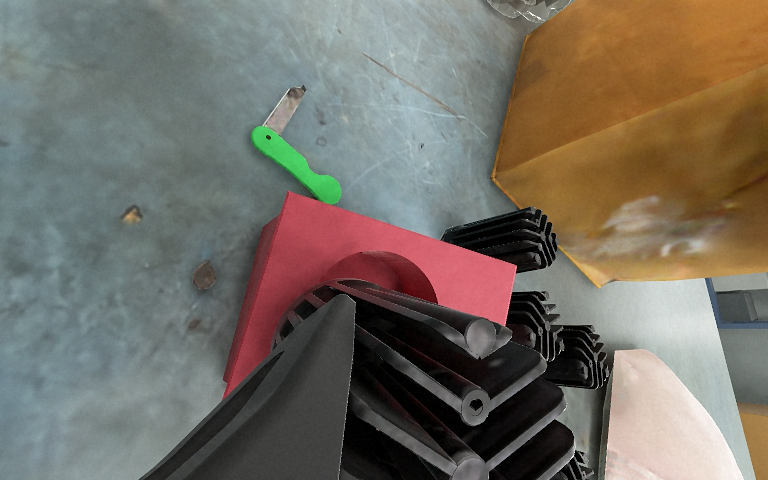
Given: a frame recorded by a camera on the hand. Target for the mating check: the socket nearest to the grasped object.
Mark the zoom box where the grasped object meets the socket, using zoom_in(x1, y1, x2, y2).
zoom_in(90, 30, 540, 480)
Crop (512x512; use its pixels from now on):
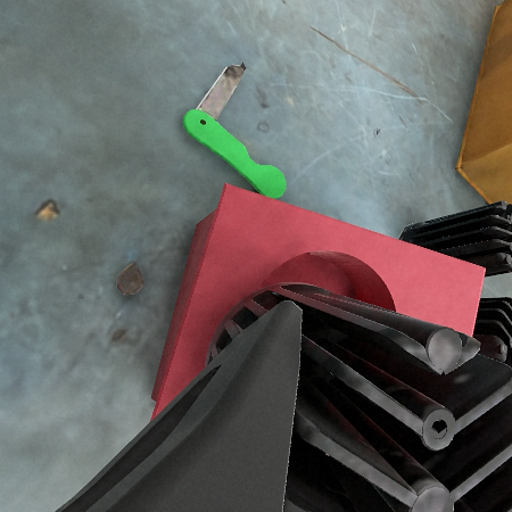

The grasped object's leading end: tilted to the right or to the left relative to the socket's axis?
left

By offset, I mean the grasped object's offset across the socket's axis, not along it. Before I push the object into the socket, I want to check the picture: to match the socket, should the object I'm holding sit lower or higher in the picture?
higher

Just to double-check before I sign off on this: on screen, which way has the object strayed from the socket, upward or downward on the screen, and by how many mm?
Downward, 8.2 mm

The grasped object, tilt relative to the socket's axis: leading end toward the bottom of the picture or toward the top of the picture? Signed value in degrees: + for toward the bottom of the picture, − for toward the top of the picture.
0.2
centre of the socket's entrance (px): (325, 331)
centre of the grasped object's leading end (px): (289, 362)
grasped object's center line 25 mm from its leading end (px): (312, 387)
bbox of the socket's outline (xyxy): [243, 250, 397, 414]
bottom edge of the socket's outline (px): (325, 413)
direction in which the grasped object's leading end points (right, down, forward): [-0.34, 0.07, 0.94]
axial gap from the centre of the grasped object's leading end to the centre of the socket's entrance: 4.2 mm
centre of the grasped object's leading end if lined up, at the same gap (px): (329, 333)
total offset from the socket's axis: 15.3 mm
